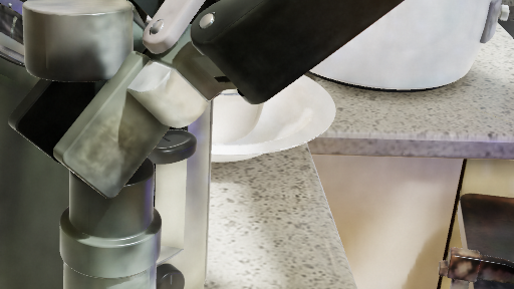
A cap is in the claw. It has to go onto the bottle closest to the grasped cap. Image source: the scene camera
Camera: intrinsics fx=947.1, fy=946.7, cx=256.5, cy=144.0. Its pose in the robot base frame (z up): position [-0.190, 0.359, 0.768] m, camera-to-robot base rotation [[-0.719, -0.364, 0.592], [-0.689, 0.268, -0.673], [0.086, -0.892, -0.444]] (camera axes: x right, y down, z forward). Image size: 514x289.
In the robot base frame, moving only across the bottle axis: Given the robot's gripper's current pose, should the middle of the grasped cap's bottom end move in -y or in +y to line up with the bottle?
-y
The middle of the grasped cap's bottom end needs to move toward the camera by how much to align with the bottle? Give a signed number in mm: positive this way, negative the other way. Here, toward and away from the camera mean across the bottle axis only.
8
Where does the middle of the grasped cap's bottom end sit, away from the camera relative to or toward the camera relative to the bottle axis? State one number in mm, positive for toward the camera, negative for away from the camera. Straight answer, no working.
-8
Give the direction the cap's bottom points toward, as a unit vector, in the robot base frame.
[-0.13, 0.07, -0.99]
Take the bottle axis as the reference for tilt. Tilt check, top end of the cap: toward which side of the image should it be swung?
Right
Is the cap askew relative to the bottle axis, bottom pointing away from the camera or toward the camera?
Toward
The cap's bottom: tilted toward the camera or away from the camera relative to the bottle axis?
Toward
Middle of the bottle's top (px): (112, 165)
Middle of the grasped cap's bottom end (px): (79, 69)
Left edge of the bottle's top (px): (68, 165)
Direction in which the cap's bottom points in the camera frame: [-0.04, 0.95, 0.31]
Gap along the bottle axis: 27 mm
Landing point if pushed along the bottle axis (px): (79, 152)
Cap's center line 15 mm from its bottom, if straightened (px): (79, 19)
